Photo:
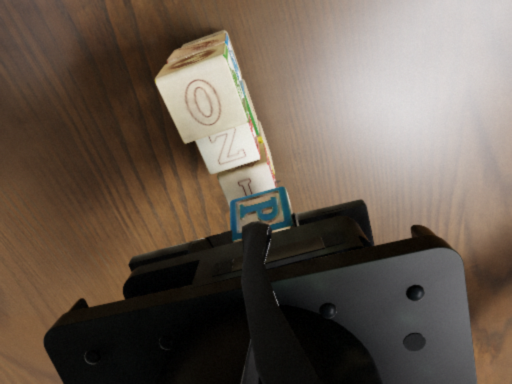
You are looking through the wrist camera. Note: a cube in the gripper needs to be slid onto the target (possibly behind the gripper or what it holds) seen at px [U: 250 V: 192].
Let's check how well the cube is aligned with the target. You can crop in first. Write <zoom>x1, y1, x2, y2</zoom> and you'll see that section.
<zoom>190, 120, 360, 290</zoom>
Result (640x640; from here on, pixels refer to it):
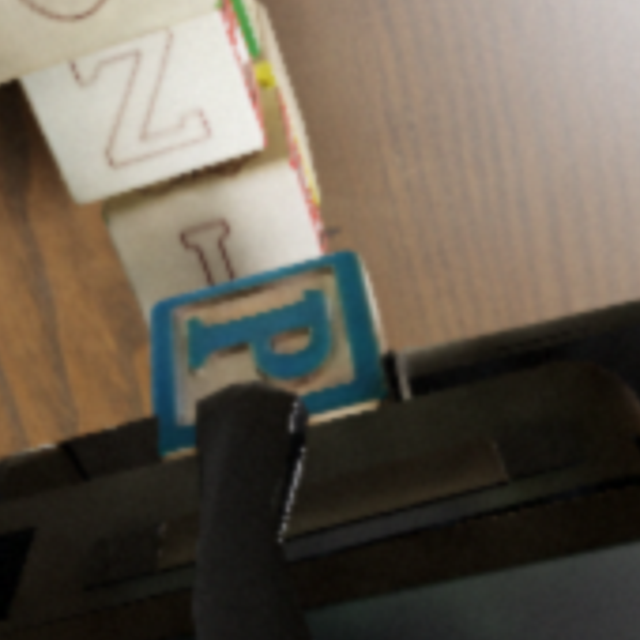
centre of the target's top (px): (225, 271)
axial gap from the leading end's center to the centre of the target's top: 19.7 mm
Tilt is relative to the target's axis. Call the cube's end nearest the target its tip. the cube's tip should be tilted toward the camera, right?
no
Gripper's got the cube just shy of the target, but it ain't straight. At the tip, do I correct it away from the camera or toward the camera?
Away
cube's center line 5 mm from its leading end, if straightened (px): (283, 370)
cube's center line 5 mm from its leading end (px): (284, 374)
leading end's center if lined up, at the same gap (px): (232, 343)
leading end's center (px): (280, 349)
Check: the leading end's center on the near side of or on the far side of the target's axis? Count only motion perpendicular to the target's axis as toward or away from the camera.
far side
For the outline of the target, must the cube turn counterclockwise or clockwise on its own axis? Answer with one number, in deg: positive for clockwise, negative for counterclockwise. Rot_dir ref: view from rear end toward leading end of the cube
0
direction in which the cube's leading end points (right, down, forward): [-0.07, -0.63, 0.77]
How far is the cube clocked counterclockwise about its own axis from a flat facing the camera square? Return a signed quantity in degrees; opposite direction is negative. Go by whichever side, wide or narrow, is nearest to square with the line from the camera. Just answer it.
+10
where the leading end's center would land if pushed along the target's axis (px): (270, 277)
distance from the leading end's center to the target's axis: 7.0 mm
